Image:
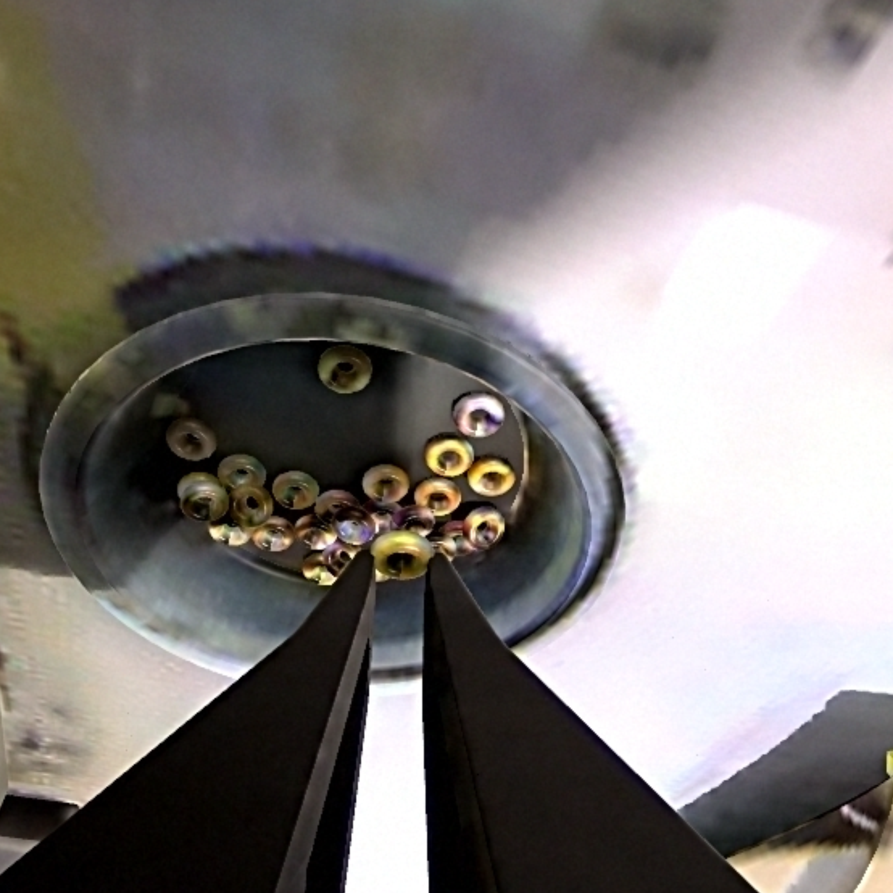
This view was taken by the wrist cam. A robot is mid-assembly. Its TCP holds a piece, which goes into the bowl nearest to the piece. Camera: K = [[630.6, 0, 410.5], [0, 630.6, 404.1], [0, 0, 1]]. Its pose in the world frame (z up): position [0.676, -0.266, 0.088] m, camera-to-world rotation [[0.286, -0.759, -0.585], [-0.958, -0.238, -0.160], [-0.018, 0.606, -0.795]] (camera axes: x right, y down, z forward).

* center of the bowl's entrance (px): x=336, y=553
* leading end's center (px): x=402, y=546
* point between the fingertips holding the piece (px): x=401, y=576
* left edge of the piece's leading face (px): x=370, y=543
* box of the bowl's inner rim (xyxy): [76, 340, 588, 684]
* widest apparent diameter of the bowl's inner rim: 514 px
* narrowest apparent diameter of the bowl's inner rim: 340 px
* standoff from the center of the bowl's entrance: 12 mm
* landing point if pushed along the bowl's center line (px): x=404, y=498
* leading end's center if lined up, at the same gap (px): x=329, y=601

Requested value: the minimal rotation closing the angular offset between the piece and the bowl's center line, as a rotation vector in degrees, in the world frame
[0, 4, 0]

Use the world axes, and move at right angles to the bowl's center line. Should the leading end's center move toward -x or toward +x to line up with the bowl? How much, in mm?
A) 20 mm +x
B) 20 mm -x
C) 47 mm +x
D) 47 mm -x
B

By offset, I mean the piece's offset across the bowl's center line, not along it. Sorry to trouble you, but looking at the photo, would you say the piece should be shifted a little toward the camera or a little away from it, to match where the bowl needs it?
away

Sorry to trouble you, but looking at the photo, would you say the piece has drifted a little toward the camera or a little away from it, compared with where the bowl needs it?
toward

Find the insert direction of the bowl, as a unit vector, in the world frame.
[0.00, 0.00, -1.00]
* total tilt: 4°
